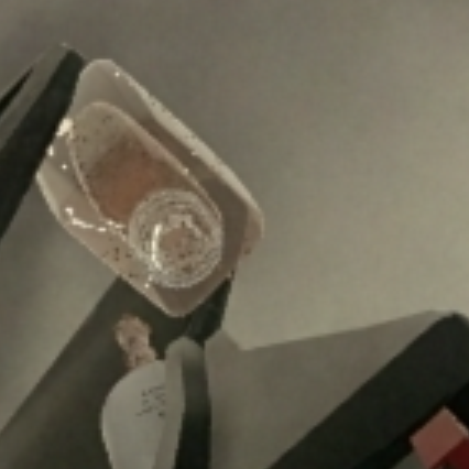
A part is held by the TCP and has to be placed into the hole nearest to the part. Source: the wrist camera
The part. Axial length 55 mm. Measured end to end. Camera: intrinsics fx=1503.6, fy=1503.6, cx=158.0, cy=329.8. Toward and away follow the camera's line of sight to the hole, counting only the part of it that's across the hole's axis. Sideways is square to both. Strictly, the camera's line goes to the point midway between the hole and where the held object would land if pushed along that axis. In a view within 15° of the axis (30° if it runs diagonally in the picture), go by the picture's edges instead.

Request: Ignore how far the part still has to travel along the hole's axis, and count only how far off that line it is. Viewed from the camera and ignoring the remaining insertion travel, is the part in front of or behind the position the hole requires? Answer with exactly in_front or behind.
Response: behind
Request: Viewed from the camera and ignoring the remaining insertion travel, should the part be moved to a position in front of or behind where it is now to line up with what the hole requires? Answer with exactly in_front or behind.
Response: in_front
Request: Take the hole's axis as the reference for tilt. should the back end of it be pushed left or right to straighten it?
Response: right
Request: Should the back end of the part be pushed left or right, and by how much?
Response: Right, 3°
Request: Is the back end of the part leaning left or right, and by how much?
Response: Left, 3°
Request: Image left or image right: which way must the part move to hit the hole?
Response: Image right
